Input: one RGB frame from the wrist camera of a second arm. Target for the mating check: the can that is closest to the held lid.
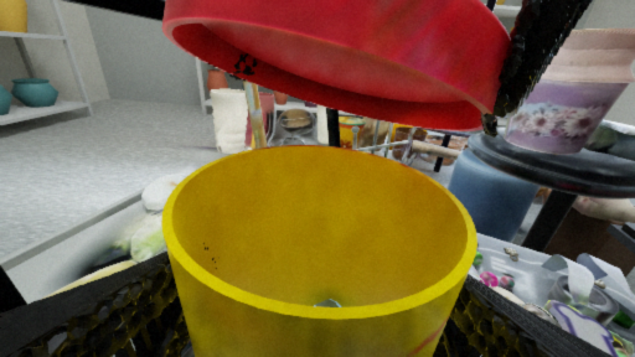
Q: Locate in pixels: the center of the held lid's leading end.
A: [328, 93]
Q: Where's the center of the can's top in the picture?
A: [321, 189]
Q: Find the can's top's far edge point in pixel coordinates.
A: [325, 145]
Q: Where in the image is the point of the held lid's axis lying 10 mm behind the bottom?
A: [337, 59]
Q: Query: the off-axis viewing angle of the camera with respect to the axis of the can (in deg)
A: 61.7
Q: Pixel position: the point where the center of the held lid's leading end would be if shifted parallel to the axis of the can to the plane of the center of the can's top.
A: [322, 170]
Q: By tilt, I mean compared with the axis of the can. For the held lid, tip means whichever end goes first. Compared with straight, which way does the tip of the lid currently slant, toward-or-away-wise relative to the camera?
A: Toward the camera
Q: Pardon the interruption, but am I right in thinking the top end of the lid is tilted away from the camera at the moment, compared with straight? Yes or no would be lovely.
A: Yes
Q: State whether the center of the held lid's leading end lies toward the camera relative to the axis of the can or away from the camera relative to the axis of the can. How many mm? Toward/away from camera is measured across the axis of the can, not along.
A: 14.3 mm away
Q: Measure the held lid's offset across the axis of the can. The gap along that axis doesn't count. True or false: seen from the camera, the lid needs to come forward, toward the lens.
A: True
